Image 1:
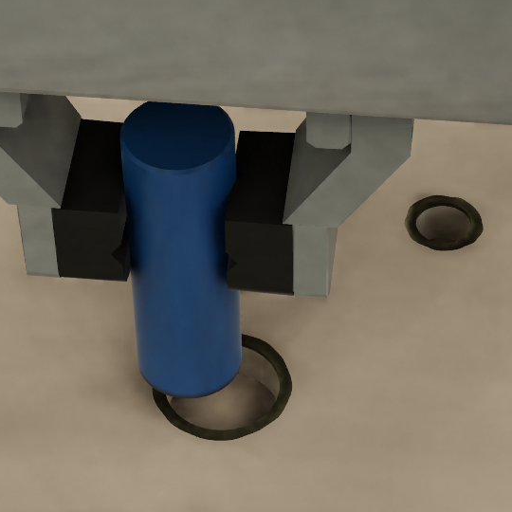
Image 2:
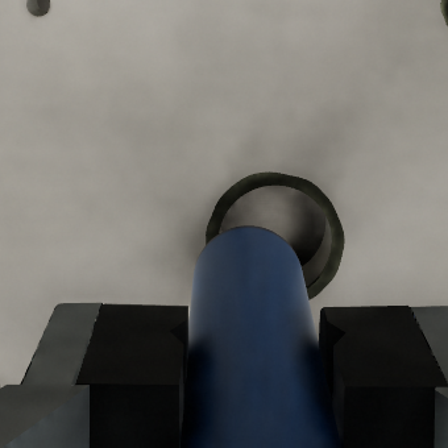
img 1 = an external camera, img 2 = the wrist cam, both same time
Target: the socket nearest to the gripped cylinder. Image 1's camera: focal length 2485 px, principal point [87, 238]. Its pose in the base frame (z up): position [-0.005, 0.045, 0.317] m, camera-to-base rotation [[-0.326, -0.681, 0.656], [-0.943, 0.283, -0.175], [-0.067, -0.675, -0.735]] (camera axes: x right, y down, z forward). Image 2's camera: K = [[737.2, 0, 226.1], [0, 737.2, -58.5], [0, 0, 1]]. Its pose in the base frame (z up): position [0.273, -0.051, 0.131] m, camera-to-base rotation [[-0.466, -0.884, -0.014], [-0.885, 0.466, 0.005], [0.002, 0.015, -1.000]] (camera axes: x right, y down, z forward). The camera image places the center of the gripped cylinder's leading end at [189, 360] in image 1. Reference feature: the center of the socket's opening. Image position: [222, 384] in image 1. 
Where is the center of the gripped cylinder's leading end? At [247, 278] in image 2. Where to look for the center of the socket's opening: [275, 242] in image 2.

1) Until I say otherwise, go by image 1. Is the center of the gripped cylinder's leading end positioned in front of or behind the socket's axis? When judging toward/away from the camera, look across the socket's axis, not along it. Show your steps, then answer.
Image 1: leading end at [189, 360], socket at [222, 384]
Image 2: leading end at [247, 278], socket at [275, 242]
Let g be the gap along the axis, d the offset away from image 1's camera, and s the offset to the right in image 1
s ≈ -4.8 mm
In image 1 it looks 3.9 mm out along the axis: 0.63 g + 0.78 d + 0.01 s = 3.9
In image 2 it looks 4.3 mm out along the axis: 0.4 g - 0.92 d = 4.3
Solving: g = 7.8 mm, d = -1.3 mm
So: in front

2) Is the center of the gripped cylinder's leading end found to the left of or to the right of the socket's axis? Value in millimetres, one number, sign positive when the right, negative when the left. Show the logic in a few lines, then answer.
Leading end at [189, 360], socket at [222, 384]
Gap along the axis ≈ 7.9 mm
Pushed straight in, it lands at [191, 392]
Its miss has a component of 30.9 px to the left
Scale that way ≈ 6.44 px/mm
Offset = 30.9 / 6.44 = 4.8 mm
So: -4.8
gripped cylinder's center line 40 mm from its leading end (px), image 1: [179, 177]
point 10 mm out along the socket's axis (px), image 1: [220, 343]
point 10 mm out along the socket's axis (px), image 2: [280, 271]
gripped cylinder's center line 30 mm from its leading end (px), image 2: [256, 410]
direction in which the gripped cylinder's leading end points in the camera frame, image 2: [0.00, -0.01, 1.00]
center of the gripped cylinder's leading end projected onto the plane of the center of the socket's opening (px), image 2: [246, 254]

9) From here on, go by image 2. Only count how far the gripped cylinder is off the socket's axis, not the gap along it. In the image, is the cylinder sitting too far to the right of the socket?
No

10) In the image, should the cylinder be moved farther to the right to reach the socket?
Yes
